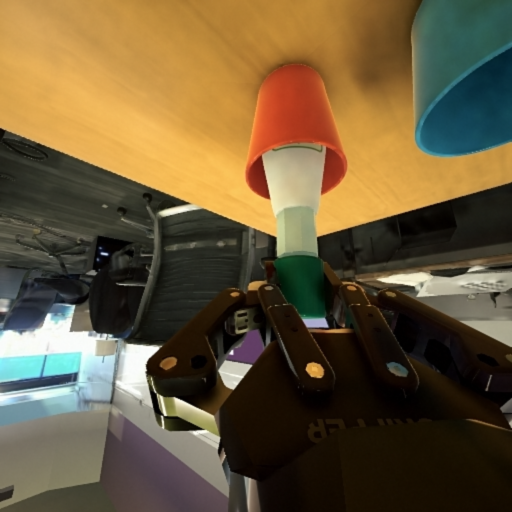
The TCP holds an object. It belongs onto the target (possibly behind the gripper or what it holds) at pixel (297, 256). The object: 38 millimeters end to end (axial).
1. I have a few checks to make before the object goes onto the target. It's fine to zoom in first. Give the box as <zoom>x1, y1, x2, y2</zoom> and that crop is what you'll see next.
<zoom>240, 220, 350, 330</zoom>
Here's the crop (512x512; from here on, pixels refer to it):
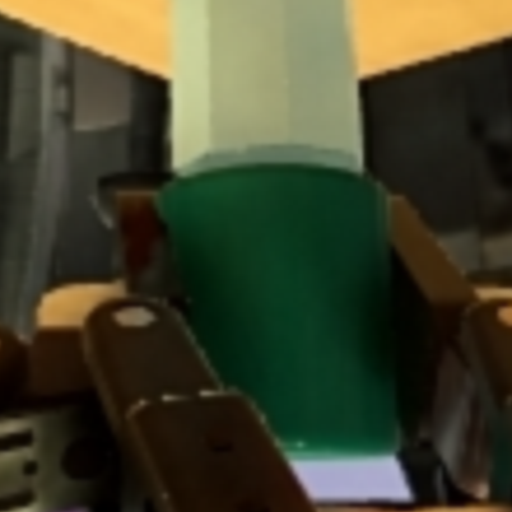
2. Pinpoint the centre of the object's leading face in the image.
[269, 193]
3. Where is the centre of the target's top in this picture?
[268, 172]
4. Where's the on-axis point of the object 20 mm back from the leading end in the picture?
[273, 326]
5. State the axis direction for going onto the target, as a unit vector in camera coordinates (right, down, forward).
[0.00, -0.96, 0.28]
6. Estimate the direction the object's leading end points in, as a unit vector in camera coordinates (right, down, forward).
[0.03, -0.96, 0.29]
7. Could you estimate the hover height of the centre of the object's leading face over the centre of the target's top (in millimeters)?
3.8 mm
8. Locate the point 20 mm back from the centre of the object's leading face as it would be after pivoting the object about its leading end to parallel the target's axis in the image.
[276, 326]
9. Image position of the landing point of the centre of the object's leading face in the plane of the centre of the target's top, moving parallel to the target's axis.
[268, 168]
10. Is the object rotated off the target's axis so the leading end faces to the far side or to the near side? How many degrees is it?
far side, 1 degree
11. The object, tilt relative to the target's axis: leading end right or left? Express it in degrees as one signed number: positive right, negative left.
1
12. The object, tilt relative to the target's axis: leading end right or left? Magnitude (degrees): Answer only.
right, 1 degree
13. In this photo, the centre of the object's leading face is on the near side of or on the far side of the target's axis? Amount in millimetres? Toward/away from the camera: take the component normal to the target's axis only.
Hard to tell from this view: probably between 8.0 mm to the near side and 4.0 mm to the far side. A closer look or another angle would help.
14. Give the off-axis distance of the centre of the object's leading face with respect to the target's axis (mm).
1.8 mm
